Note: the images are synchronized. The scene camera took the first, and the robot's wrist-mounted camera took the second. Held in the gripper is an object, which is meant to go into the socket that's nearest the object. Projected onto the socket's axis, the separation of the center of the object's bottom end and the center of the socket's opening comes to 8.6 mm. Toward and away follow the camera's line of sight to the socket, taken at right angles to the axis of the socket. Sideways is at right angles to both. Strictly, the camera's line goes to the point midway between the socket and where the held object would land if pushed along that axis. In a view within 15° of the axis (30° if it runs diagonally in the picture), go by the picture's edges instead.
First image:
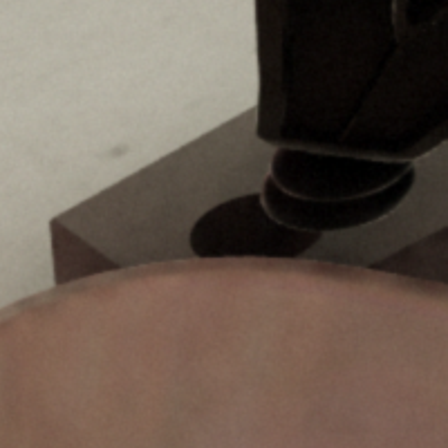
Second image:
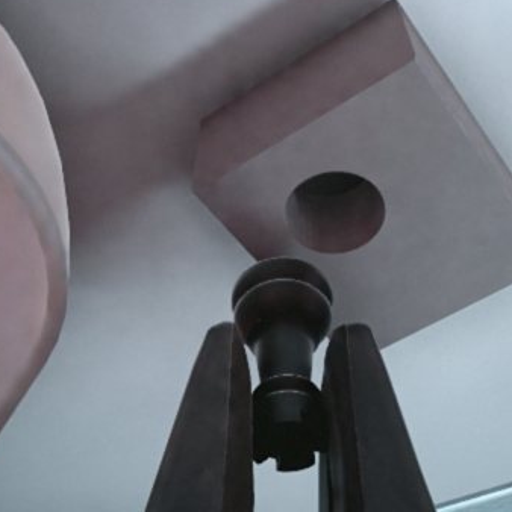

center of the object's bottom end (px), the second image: (281, 293)
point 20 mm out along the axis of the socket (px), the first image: (271, 69)
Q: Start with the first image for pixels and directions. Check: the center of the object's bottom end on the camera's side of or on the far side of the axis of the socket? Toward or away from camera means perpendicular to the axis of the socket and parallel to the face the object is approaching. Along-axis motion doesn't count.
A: camera's side
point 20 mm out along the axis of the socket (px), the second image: (347, 320)
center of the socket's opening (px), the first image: (255, 229)
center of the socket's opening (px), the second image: (334, 213)
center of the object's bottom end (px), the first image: (333, 194)
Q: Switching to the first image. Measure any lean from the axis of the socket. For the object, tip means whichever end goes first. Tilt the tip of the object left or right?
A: Right
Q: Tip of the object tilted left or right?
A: Left
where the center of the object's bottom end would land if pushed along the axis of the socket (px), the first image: (322, 260)
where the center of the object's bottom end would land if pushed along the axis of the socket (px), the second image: (280, 250)
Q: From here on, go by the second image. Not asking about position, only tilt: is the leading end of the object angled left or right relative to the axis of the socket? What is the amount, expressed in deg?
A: 1° left
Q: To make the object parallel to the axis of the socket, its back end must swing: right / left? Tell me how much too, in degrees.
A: 1° left
